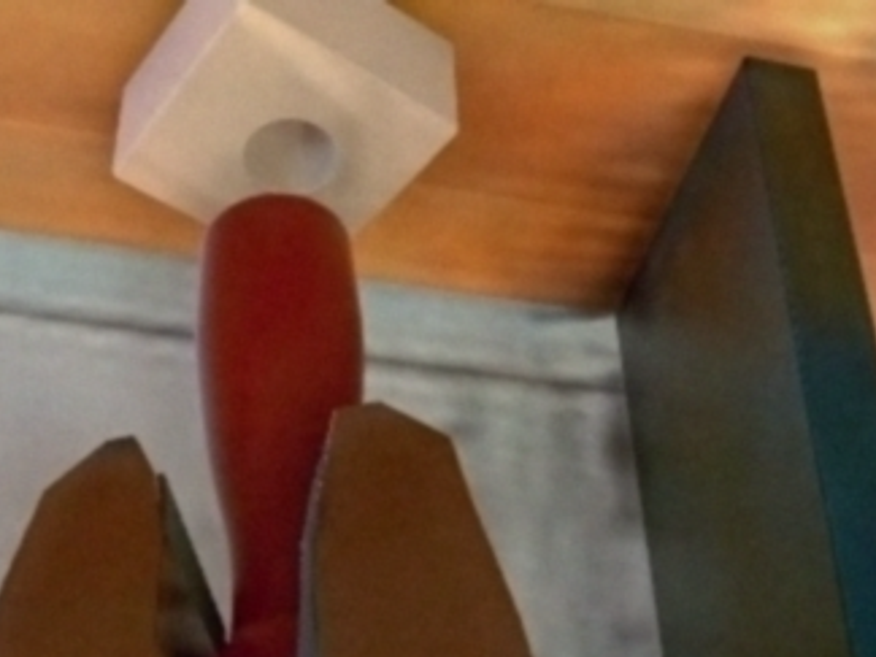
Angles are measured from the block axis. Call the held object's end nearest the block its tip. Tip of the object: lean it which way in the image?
Right
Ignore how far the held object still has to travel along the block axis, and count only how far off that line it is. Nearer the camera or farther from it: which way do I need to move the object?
Nearer the camera.
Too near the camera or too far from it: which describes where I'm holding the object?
Too far from it.
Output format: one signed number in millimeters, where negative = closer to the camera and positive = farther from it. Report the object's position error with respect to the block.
4.6
